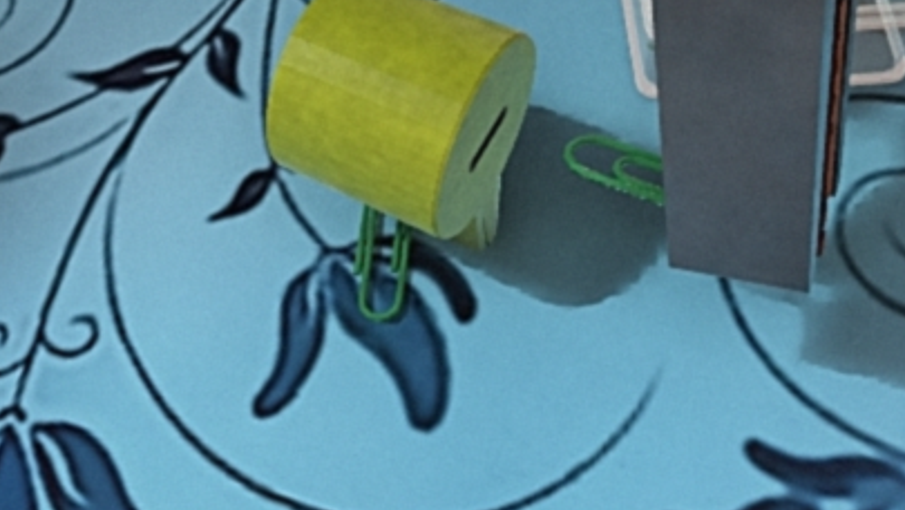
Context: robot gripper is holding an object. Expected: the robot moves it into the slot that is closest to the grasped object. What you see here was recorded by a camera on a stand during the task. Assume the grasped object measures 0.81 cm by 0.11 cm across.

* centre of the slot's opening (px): (488, 139)
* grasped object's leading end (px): (565, 146)
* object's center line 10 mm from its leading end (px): (641, 173)
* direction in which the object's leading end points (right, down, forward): [-0.86, -0.34, 0.38]
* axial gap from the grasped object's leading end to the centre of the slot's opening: 10.1 mm
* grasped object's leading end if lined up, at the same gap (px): (558, 168)
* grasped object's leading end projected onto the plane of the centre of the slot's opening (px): (494, 117)

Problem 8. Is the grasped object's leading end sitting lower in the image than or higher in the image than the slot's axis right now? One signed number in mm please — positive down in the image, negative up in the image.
-2.9

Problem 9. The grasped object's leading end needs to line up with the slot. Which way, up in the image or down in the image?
down

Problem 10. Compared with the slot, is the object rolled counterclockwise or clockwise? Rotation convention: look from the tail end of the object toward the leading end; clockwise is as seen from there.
clockwise

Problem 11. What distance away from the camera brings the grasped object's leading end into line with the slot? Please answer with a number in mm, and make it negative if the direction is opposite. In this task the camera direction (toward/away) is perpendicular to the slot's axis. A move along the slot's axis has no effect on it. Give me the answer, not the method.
1.3

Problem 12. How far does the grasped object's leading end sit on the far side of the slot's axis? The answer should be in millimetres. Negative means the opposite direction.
-1.3
